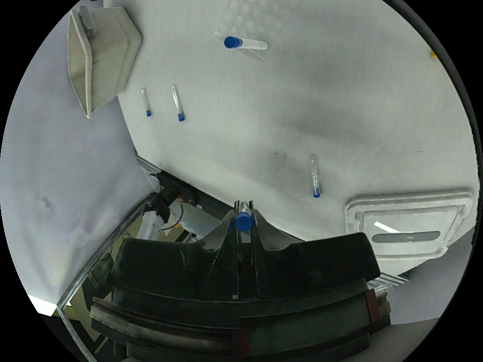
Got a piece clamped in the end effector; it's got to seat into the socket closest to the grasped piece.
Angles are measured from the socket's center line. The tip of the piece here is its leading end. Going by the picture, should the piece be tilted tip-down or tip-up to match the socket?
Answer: tip-down
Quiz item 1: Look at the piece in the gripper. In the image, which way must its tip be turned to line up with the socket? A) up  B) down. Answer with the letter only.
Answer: B
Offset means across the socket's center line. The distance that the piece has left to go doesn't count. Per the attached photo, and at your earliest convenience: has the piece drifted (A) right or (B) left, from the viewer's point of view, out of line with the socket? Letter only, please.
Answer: B
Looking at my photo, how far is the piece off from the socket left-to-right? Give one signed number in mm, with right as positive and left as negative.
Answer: -2.1 mm
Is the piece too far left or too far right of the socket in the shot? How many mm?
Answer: Left, 2.1 mm
